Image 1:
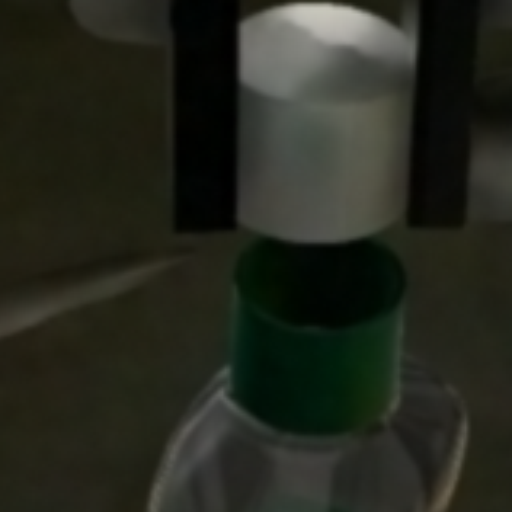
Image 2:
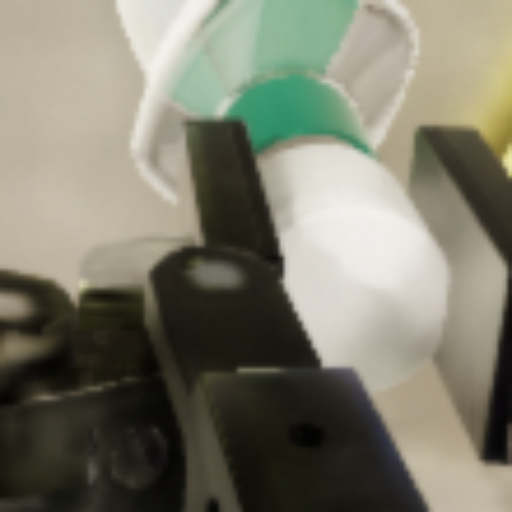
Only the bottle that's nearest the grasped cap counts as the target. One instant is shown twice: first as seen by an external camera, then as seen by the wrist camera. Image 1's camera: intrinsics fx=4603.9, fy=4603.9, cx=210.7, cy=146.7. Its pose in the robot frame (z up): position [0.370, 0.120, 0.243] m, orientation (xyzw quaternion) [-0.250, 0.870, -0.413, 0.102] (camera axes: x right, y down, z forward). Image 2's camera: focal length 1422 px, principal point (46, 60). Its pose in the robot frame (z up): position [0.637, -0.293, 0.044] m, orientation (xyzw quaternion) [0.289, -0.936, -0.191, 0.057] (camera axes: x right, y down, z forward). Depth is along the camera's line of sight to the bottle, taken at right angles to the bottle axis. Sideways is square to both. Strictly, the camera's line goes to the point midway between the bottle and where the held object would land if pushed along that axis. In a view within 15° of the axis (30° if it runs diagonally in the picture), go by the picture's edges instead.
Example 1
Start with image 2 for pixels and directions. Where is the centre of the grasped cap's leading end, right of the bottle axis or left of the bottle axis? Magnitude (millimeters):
left, 1 mm
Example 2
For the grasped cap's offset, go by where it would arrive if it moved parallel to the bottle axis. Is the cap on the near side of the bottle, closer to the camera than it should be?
Yes
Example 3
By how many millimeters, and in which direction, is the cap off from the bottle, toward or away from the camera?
2 mm toward the camera
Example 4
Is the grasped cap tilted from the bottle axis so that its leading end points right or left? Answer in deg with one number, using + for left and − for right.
3
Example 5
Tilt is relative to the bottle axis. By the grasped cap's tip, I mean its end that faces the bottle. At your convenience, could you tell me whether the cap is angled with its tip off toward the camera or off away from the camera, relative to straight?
Away
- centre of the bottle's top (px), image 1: (319, 277)
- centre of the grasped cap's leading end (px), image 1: (312, 188)
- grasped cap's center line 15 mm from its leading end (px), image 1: (318, 80)
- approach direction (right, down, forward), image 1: [-0.03, 0.77, 0.64]
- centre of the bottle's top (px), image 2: (308, 199)
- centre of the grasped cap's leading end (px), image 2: (315, 234)
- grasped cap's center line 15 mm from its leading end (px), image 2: (341, 290)
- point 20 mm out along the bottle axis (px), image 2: (337, 284)
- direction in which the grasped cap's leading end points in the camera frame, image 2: [-0.01, -0.29, 0.96]
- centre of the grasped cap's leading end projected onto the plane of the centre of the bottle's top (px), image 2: (298, 186)
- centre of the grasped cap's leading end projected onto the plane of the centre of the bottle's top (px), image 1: (307, 267)
